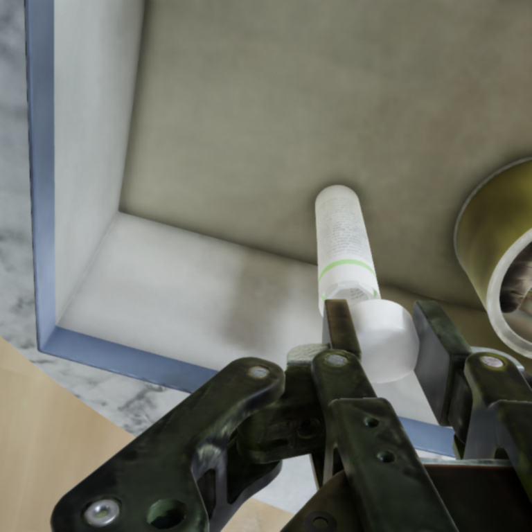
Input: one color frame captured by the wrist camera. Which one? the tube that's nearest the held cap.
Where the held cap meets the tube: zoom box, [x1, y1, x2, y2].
[260, 180, 460, 380]
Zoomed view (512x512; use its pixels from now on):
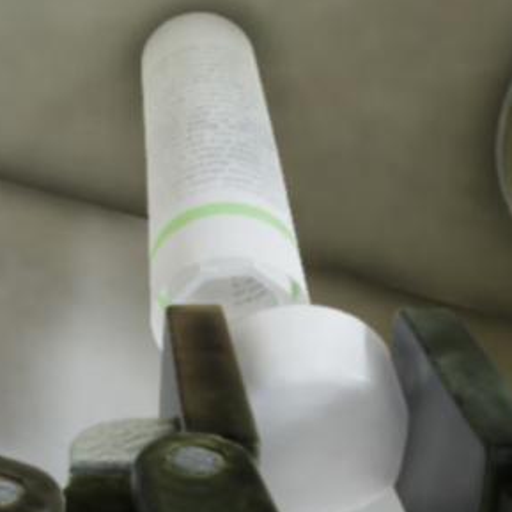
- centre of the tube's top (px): [230, 320]
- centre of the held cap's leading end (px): [296, 380]
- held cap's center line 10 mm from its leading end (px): [307, 429]
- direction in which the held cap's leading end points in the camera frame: [0.05, -0.49, 0.87]
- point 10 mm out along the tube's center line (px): [236, 360]
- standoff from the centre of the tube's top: 26.7 mm
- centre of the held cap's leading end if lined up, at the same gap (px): [247, 435]
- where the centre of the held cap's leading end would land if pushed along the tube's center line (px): [273, 269]
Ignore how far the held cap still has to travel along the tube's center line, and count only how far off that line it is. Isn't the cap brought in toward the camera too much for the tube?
Yes
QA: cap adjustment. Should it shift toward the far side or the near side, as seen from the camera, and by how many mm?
Far side, 7.9 mm
